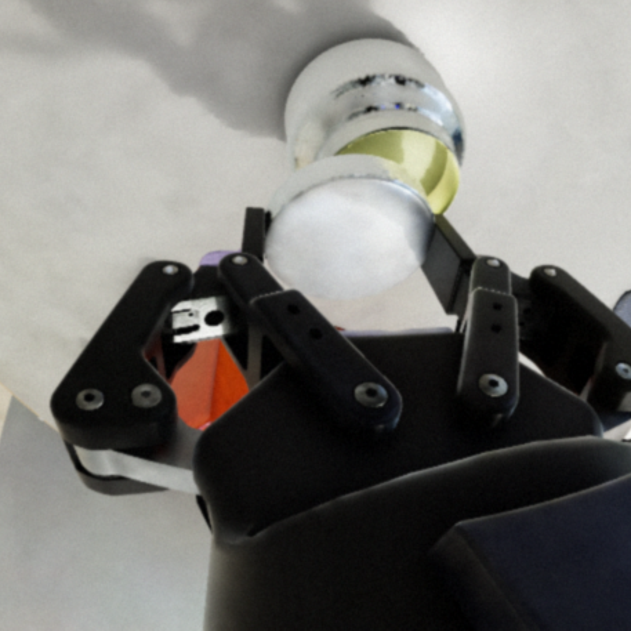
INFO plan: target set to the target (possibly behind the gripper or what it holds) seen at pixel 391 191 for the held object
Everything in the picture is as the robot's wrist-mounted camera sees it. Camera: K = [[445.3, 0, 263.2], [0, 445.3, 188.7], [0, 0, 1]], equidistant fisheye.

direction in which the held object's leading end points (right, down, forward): [0.02, -0.61, 0.79]

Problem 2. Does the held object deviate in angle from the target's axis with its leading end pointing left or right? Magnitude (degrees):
left, 1°
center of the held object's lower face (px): (347, 223)
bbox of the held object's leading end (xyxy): [263, 153, 428, 278]
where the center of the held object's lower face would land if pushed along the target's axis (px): (344, 207)
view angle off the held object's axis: 43°

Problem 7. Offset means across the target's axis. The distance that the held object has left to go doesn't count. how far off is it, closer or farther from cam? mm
farther, 3 mm

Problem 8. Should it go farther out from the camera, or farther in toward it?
Farther in toward the camera, 3 mm.

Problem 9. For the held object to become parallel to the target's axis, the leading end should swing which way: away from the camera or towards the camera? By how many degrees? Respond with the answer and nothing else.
towards, 1°

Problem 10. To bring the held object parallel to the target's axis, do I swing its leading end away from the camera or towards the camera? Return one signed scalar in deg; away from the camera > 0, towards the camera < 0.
-1
